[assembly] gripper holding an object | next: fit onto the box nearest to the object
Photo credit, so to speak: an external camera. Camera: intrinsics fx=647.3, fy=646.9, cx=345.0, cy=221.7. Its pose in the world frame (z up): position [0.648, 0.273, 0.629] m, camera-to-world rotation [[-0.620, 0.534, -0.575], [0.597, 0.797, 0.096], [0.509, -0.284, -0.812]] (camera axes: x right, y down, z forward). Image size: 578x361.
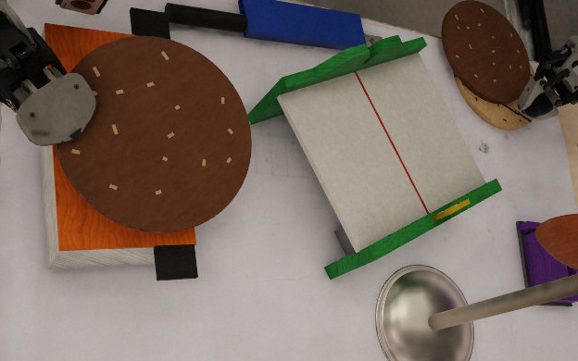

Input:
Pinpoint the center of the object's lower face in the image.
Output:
(158, 135)
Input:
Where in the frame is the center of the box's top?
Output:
(121, 135)
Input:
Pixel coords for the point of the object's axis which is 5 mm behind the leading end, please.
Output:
(160, 134)
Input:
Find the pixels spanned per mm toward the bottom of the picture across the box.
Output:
1.0
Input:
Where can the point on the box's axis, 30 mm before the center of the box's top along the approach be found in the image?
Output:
(129, 121)
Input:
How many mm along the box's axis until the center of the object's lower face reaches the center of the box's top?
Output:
37.2 mm
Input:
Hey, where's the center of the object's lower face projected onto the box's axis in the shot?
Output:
(131, 118)
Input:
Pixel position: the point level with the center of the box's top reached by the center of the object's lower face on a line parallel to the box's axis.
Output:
(147, 151)
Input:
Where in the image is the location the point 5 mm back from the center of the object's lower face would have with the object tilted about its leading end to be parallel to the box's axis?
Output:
(159, 133)
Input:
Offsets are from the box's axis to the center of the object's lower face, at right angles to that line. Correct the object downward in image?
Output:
No
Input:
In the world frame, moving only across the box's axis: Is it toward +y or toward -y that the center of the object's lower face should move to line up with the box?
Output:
-y
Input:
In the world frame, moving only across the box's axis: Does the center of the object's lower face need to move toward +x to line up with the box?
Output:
yes
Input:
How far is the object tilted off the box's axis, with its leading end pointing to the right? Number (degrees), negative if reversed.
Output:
-4
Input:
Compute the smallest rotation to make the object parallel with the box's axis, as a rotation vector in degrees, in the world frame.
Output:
[11, -5, 0]
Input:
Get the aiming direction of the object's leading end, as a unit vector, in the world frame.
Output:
[-0.08, -0.18, -0.98]
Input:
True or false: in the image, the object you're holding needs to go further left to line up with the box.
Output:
True
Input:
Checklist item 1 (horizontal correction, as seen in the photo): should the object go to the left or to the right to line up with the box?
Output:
Left
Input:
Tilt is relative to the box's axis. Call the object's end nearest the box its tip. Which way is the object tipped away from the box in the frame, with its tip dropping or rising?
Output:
rising
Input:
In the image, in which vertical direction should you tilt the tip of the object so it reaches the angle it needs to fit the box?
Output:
Down
